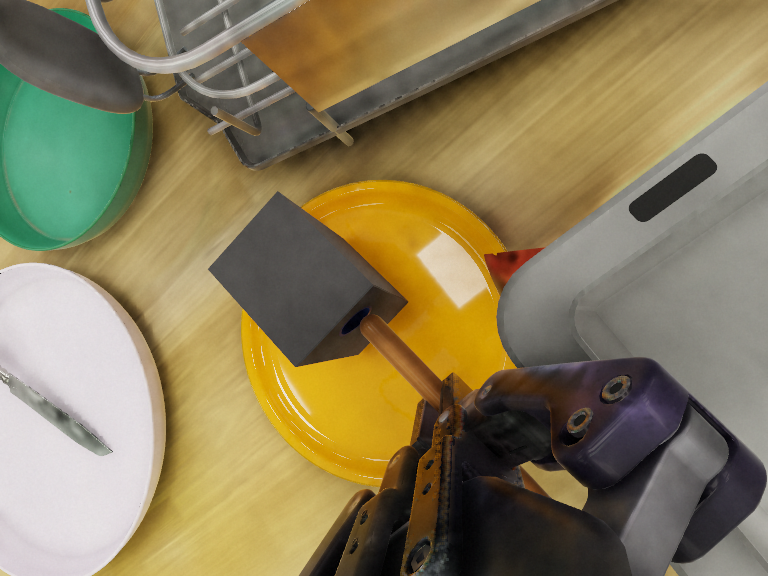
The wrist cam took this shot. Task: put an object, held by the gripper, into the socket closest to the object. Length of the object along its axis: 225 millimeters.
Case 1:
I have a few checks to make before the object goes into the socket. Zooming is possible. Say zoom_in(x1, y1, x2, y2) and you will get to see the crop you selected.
zoom_in(320, 250, 470, 400)
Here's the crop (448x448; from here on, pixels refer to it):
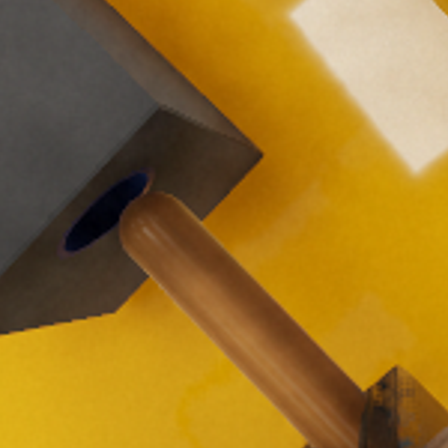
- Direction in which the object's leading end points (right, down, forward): [-0.70, -0.71, 0.10]
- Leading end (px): (130, 202)
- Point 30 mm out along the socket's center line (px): (253, 363)
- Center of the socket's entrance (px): (107, 212)
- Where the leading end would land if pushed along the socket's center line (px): (118, 190)

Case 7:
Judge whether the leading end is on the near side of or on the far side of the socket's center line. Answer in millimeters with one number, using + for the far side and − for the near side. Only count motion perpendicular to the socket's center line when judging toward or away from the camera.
-5.1

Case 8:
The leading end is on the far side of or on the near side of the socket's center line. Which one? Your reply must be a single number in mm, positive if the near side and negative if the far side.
5.1

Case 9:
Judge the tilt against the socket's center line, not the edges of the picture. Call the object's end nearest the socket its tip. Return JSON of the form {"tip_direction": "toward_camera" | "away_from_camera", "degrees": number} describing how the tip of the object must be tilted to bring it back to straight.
{"tip_direction": "away_from_camera", "degrees": 8}

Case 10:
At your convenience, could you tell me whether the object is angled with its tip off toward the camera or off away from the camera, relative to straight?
Toward
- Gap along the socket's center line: 2.4 mm
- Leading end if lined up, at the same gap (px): (118, 224)
